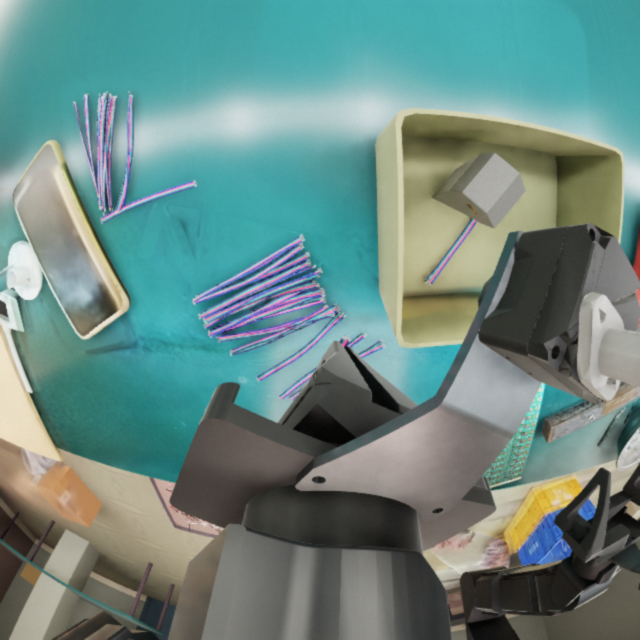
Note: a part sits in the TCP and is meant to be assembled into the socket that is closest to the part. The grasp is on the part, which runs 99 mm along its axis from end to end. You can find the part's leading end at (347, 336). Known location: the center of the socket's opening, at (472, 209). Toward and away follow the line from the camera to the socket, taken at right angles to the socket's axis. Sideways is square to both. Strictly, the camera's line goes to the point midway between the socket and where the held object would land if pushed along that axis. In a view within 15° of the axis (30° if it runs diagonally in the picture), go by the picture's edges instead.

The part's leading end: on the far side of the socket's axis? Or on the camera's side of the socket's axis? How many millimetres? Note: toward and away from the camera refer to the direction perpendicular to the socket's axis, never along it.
Can't tell exactly from this view: somewhere between 11.0 mm to the camera's side and 1.0 mm to the camera's side. I'd look again from closer, or from another side.
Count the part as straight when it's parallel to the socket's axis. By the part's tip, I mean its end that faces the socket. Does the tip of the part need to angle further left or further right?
Further right
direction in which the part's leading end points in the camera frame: [0.50, -0.84, -0.21]
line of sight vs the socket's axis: 77 deg
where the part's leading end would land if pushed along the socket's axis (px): (466, 202)
